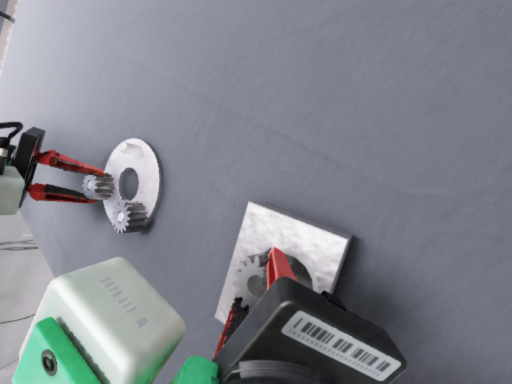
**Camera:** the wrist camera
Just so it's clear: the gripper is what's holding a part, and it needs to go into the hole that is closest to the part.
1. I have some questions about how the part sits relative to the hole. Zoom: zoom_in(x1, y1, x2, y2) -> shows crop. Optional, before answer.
zoom_in(220, 230, 340, 350)
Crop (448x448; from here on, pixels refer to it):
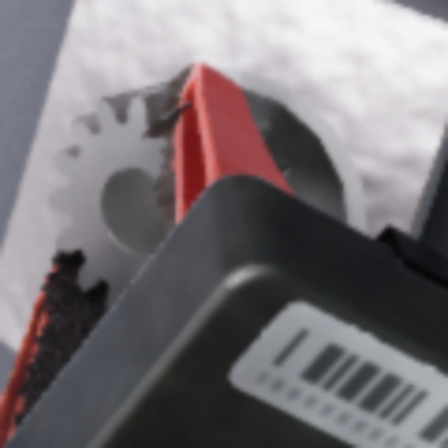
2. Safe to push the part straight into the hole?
Not yet. Swing the part's rear end 5° right, pivoting on its leading end. Move the part 7 mm right and 5 mm down in the image. Then push it straight in.
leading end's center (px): (200, 178)
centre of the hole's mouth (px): (234, 201)
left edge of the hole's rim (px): (134, 183)
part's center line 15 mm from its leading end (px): (163, 197)
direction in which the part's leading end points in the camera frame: [0.55, 0.08, 0.83]
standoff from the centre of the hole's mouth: 3 mm
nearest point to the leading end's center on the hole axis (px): (229, 205)
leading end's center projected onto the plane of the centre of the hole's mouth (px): (205, 174)
